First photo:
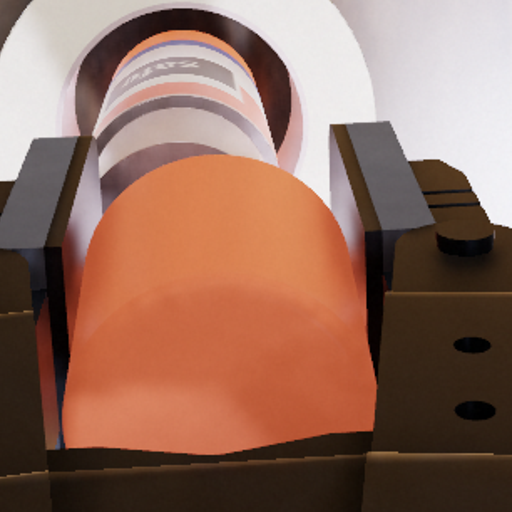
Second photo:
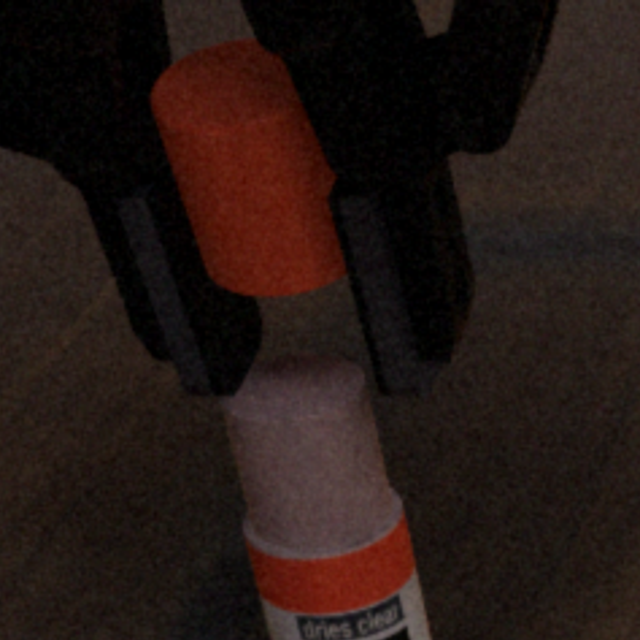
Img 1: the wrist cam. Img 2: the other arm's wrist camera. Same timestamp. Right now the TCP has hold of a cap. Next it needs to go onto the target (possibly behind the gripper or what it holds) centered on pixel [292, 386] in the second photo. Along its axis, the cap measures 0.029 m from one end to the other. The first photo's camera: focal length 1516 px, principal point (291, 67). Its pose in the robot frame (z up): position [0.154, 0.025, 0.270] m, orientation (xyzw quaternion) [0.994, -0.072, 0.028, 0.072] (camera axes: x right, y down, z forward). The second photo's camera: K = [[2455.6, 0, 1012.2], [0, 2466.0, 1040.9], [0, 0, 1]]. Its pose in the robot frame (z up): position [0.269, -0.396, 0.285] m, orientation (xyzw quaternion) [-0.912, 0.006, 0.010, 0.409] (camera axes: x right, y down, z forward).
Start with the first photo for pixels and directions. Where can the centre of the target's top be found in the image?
(179, 243)

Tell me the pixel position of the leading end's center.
(218, 279)

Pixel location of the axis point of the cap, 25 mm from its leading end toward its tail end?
(221, 404)

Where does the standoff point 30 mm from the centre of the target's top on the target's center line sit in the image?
(177, 322)

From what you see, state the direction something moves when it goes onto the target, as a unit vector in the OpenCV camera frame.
[-0.07, -0.14, 0.99]

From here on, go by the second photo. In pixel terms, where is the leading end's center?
(289, 248)

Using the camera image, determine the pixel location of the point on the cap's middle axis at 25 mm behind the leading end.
(243, 102)

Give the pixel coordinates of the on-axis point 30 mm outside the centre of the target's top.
(250, 209)

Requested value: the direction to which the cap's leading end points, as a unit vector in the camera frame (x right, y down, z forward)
[0.05, 0.63, 0.77]

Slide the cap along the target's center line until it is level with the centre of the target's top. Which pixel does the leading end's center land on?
(320, 381)

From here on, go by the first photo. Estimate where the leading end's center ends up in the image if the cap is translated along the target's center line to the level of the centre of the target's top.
(214, 224)

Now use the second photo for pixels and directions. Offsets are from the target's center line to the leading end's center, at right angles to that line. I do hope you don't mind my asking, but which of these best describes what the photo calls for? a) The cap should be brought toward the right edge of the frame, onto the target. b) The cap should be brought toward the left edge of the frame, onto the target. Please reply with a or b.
b

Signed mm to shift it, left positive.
4.6 mm

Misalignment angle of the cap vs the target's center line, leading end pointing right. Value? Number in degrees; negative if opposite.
4

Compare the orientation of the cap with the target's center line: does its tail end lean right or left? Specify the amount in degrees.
Left, 4°

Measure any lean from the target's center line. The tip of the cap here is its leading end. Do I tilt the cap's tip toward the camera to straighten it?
Yes.

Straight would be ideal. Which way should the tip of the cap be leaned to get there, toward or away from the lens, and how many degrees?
Toward the lens, 8°
